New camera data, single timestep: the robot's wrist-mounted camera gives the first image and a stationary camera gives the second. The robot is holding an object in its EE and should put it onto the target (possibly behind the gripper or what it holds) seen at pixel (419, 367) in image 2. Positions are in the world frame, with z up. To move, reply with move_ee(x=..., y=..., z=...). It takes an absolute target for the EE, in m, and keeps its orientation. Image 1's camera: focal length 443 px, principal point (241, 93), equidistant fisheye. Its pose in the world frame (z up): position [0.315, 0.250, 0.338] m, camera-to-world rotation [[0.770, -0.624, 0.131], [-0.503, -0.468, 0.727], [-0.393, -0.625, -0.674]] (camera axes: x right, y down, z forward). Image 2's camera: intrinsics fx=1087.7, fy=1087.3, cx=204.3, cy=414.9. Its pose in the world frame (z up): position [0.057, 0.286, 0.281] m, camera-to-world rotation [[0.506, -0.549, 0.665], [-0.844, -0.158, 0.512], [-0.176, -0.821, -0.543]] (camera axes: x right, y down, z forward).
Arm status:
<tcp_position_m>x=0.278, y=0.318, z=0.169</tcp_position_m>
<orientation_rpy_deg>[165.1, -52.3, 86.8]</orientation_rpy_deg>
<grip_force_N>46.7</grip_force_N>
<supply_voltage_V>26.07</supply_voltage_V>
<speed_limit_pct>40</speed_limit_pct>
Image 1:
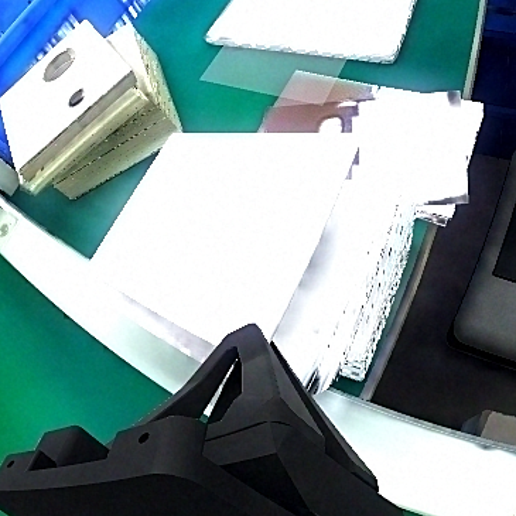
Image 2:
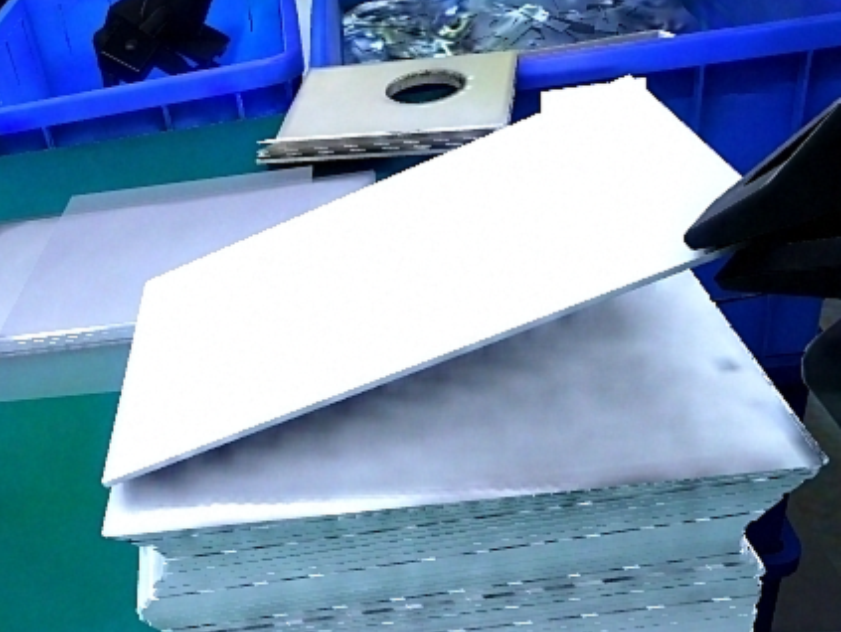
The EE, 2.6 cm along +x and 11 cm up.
move_ee(x=0.304, y=0.318, z=0.279)
